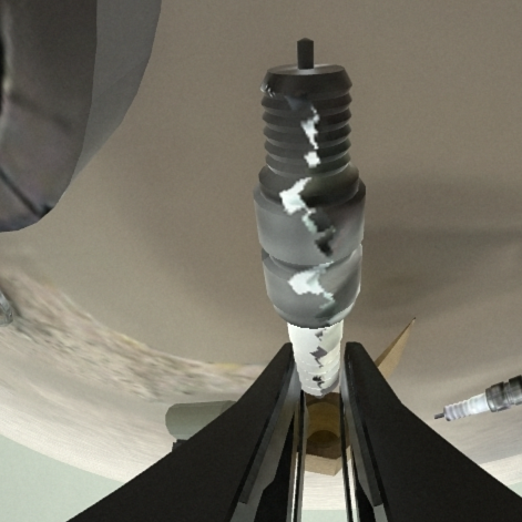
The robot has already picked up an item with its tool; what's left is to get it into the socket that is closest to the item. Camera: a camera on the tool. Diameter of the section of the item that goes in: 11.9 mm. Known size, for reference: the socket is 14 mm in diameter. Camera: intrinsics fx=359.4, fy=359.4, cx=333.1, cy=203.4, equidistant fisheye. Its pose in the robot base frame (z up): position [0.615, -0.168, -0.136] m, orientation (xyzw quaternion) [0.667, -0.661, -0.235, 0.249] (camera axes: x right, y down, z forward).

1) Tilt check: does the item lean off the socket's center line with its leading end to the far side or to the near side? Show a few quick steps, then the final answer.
If it were straight, the item would be seen about 20° from end-on
It's seen about 29° from end-on
Its rear end leans 29 - 20 = 9° to the far side, so its leading end points to the near side
So: near side
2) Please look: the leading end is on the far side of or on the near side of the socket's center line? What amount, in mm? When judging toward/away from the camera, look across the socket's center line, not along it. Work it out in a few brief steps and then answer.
Leading end at [319, 393], socket at [322, 422]
Gap along the axis ≈ 14.9 mm
Pushed straight in, it lands at [320, 409]
Its miss has a component of 13.7 px to the far side
Scale that way ≈ 2.92 px/mm
Offset = 13.7 / 2.92 = 4.7 mm
So: 4.7 mm to the far side
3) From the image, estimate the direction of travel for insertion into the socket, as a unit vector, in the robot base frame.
[-1.00, 0.00, 0.00]
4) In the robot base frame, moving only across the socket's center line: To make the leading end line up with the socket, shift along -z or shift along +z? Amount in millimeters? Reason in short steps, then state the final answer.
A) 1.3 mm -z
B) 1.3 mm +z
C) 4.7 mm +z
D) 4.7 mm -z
Move right ≈ 0.4 mm, along [0.00, -1.00, -0.05]
Move to the far side ≈ -4.7 mm, along [0.00, 0.05, -1.00]
z: 0.4 × -0.05 + -4.7 × -1.0 = 4.7 mm
So: C
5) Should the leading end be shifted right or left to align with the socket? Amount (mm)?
0.4 mm right
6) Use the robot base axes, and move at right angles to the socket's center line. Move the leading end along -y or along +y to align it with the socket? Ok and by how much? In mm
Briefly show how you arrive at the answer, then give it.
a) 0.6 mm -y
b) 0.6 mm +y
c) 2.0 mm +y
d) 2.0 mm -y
Move right ≈ 0.4 mm, along [0.00, -1.00, -0.05]
Move to the far side ≈ -4.7 mm, along [0.00, 0.05, -1.00]
y: 0.4 × -1.0 + -4.7 × 0.05 = -0.6 mm
So: a
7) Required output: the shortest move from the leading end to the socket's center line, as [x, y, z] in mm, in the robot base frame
[0.0, -0.6, 4.7]
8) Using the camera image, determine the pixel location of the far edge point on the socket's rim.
[321, 402]
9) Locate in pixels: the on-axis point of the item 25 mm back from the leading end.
[316, 341]
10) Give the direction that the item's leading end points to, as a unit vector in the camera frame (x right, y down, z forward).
[0.00, 0.86, 0.51]
